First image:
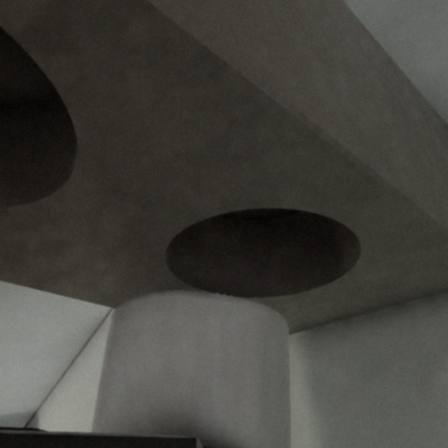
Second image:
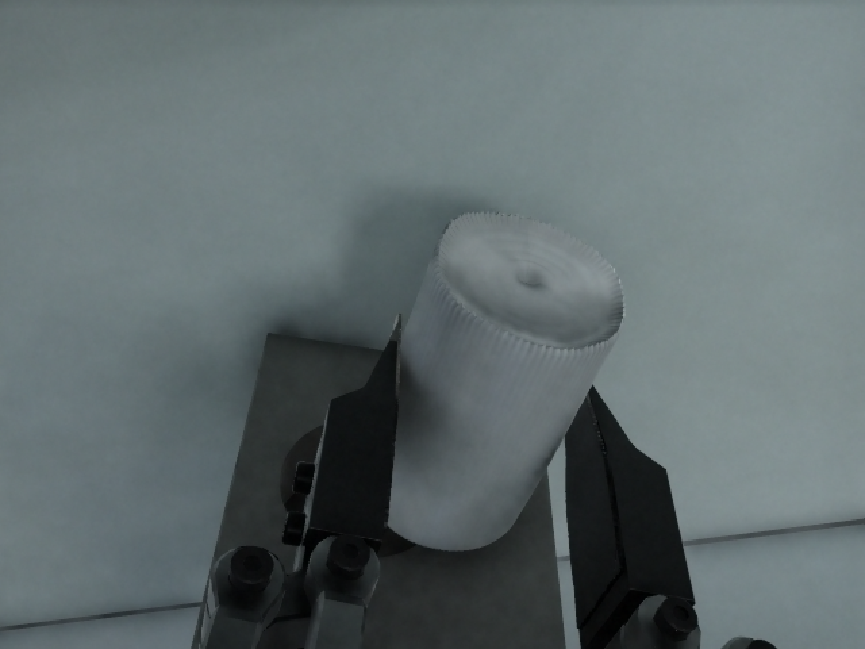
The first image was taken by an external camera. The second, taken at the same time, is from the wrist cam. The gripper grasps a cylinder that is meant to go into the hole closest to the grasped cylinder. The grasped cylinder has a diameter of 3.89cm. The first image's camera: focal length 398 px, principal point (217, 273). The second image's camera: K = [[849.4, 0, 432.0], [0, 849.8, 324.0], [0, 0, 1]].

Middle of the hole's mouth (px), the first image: (261, 262)
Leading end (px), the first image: (201, 316)
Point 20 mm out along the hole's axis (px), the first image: (266, 360)
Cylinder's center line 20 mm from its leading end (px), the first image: (194, 412)
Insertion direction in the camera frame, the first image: [0.00, -0.91, 0.42]
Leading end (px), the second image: (439, 480)
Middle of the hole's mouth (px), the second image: (364, 483)
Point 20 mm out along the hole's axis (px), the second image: (376, 427)
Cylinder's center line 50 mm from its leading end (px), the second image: (510, 324)
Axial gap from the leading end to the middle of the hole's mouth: 7.9 mm
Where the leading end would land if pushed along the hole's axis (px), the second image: (432, 501)
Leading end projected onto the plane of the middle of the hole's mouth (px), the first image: (202, 283)

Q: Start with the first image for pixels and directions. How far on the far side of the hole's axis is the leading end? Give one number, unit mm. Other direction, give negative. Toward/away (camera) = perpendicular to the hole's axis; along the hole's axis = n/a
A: 10.3

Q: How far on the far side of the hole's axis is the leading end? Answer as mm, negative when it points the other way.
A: 10.3

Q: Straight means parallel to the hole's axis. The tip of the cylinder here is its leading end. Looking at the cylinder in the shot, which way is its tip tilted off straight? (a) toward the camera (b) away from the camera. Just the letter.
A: a

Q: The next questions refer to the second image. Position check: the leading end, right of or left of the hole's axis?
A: Right

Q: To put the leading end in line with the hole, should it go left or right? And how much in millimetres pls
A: Left, 16.5 mm

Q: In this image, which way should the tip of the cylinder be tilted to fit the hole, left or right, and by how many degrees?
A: Right, 4 degrees

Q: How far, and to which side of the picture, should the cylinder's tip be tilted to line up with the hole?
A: 4° to the right
